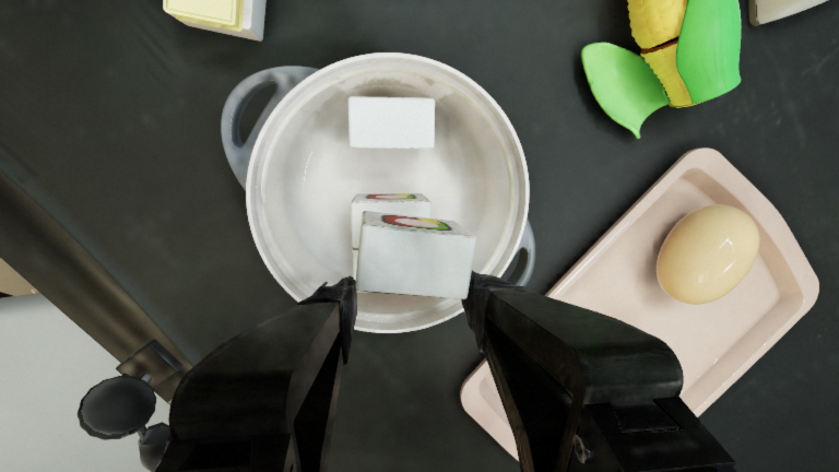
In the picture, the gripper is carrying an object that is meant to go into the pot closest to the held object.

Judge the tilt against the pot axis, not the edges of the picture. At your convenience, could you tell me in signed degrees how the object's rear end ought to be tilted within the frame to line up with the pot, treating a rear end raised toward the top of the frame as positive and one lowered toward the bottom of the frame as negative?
-2°

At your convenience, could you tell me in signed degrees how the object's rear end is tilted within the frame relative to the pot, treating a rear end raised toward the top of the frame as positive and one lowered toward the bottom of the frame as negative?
+2°

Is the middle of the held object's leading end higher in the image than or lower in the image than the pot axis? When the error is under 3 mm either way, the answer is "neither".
Lower

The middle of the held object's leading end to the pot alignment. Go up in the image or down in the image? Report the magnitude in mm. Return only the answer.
Up, 13.8 mm

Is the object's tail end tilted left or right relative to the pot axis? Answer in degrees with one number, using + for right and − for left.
-1

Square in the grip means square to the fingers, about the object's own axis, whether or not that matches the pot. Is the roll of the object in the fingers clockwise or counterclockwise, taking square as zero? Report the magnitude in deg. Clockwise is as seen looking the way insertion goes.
Clockwise, 8°

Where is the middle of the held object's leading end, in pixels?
(406, 240)

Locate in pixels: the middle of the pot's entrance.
(394, 204)

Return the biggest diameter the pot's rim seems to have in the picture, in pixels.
275 px

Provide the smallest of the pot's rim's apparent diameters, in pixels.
271 px

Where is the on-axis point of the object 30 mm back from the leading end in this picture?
(414, 259)

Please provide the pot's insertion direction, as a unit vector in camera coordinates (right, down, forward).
[-0.13, -0.24, 0.96]

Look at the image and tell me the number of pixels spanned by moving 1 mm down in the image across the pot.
2.4

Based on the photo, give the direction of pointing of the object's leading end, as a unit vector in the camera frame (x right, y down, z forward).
[-0.12, -0.20, 0.97]

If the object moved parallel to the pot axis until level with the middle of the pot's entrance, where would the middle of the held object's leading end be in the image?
(405, 236)

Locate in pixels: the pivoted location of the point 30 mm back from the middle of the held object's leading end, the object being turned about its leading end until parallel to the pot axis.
(416, 262)
